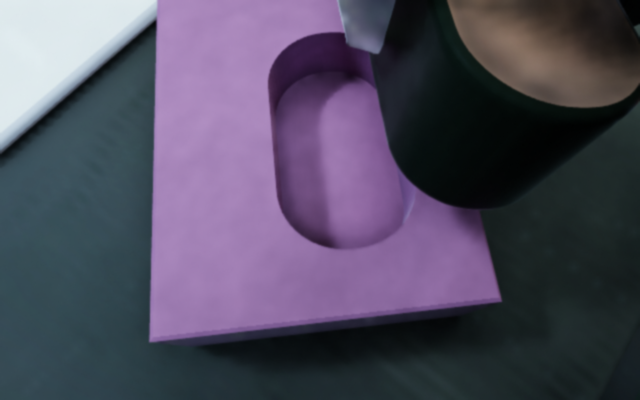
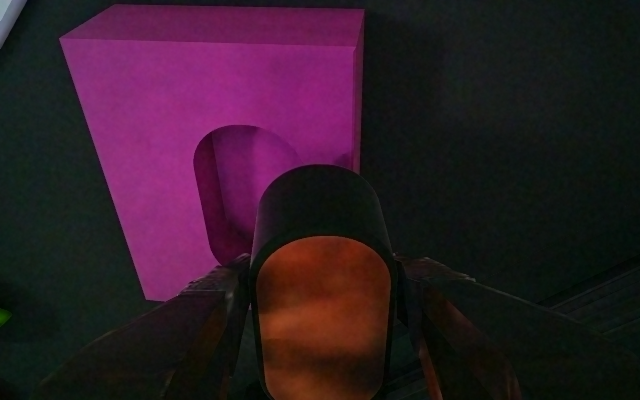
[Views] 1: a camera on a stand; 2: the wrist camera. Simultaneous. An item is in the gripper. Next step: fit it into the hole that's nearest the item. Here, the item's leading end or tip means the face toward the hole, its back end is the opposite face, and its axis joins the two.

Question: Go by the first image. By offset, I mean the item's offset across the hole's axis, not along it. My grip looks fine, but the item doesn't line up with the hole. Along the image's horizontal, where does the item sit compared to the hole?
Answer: To the right of it.
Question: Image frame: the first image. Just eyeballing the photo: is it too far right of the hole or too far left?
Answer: It's too far right.
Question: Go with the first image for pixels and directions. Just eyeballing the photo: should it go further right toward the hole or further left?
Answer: It should go further left.
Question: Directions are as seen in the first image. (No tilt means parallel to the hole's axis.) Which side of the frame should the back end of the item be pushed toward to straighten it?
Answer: Left
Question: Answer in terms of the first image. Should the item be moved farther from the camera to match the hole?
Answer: No
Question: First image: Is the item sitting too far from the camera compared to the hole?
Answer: Yes
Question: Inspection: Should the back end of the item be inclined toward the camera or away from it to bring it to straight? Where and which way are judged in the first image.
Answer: The back end should be inclined 9° toward the camera.
